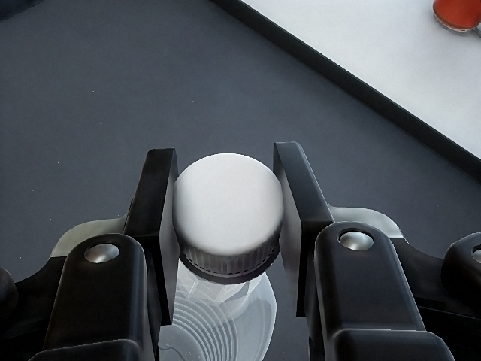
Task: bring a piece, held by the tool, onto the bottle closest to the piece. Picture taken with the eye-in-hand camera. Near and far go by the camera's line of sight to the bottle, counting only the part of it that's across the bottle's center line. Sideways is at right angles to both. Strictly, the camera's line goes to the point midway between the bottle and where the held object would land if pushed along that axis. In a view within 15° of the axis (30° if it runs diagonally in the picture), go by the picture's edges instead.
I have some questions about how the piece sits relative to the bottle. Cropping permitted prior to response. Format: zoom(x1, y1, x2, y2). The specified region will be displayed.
zoom(130, 140, 330, 340)
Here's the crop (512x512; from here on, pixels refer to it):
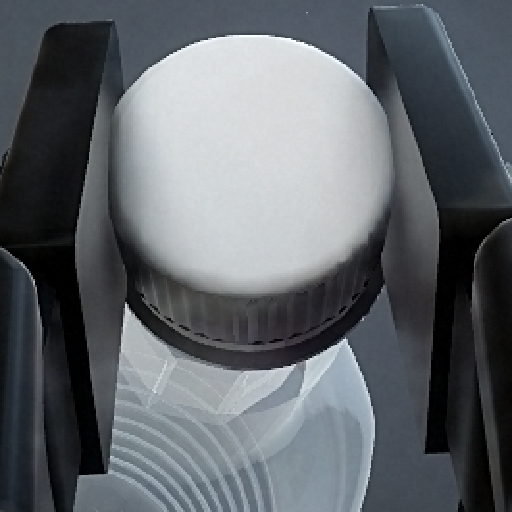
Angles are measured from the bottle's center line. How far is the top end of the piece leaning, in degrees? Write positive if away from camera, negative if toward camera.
-7°
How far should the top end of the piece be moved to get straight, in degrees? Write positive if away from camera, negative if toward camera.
+7°
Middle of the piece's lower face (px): (251, 234)
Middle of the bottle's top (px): (223, 287)
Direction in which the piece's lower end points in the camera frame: [-0.01, 0.52, 0.86]
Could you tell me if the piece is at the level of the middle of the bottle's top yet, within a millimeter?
No
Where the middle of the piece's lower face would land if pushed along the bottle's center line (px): (226, 284)
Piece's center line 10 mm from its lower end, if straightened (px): (275, 184)
